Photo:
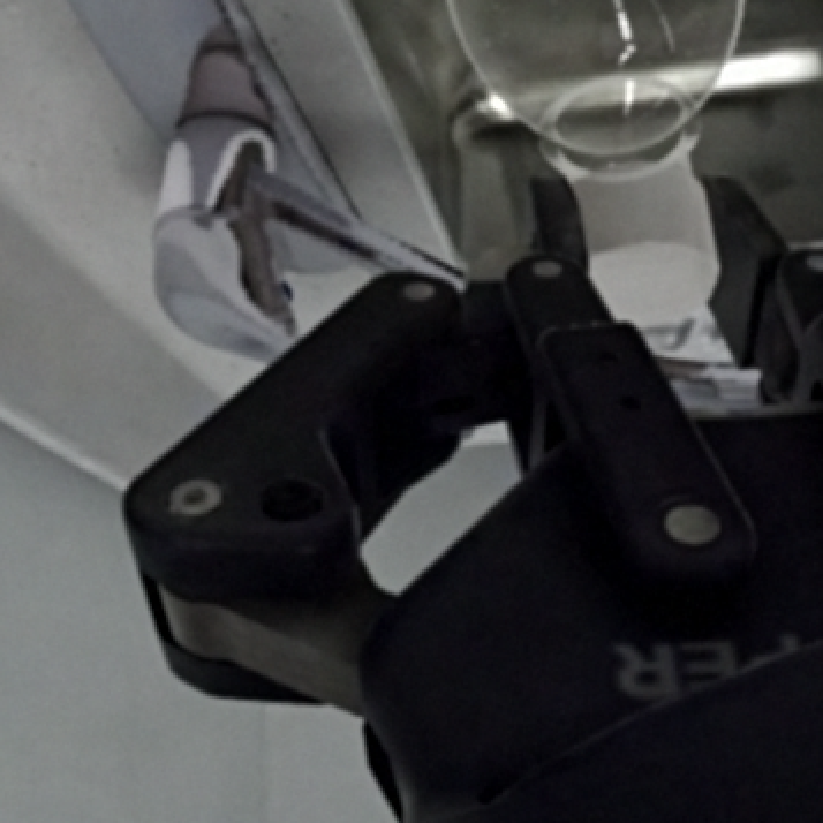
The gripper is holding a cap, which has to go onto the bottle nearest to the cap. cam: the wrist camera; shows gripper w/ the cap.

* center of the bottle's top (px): [620, 137]
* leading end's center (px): [630, 211]
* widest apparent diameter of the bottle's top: 163 px
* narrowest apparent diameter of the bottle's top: 98 px
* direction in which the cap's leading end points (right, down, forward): [0.02, -0.79, 0.62]
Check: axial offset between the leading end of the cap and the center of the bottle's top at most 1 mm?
no
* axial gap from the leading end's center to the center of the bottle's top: 17.7 mm
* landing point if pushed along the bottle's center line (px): [620, 137]
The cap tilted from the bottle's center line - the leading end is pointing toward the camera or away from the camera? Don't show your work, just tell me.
away
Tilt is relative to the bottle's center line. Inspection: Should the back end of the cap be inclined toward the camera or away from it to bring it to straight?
The back end should be inclined 4° away from the camera.
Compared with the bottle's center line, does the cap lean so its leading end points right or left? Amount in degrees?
0 degrees
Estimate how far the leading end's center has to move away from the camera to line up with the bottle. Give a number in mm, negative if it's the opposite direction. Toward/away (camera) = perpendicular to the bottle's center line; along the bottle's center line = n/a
0.0
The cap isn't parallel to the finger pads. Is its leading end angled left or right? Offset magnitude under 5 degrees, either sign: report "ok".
ok
